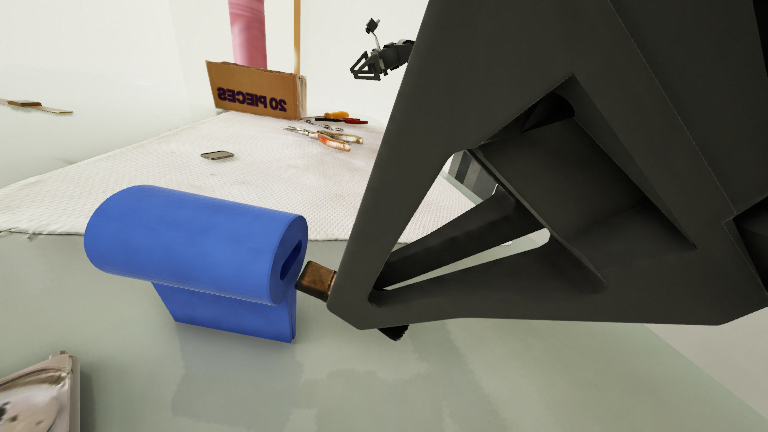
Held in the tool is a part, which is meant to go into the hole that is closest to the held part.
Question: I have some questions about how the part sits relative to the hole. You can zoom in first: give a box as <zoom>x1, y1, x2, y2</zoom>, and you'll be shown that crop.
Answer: <zoom>220, 230, 360, 370</zoom>
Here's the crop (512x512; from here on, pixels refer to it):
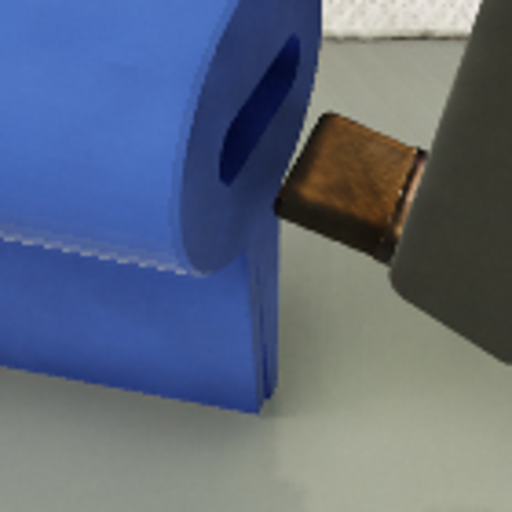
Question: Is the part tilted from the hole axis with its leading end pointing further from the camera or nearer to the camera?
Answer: Nearer
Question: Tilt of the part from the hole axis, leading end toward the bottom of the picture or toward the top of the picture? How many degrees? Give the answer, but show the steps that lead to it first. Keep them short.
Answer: Leading end at [297, 157]
10 mm back along its center line: [399, 201]
If it were straight, that would be at [407, 178]
The difference has a component of 25.0 px toward the bottom of the picture
At about 11.58 px/mm, that's 25.0 / 11.58 = 2.2 mm
Its rear end leans asin(2.2 / 10) = 13° that way, so its leading end points toward the top of the picture
So: Up, 13°
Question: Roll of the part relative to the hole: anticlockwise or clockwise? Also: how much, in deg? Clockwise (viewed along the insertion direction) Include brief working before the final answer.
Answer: Across its leading end, its midline runs from [270, 206] to [320, 114]
Matched to the hole, that would run from [269, 208] to [322, 112]
So it's rolled about 3° clockwise
So: Clockwise, 3°
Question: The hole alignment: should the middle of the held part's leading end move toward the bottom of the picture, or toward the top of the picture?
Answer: Up
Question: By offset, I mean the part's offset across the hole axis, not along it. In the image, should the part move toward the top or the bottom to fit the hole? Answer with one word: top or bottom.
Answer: top
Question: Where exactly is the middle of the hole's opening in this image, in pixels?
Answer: [263, 104]
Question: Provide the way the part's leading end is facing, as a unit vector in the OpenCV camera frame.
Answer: [-0.87, -0.45, -0.18]
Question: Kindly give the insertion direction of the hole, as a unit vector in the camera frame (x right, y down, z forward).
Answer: [-0.98, -0.20, -0.02]
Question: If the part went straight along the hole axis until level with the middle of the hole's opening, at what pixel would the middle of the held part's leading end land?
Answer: [261, 150]
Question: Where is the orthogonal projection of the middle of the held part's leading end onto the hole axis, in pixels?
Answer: [300, 112]
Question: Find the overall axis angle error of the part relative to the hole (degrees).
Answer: 19°
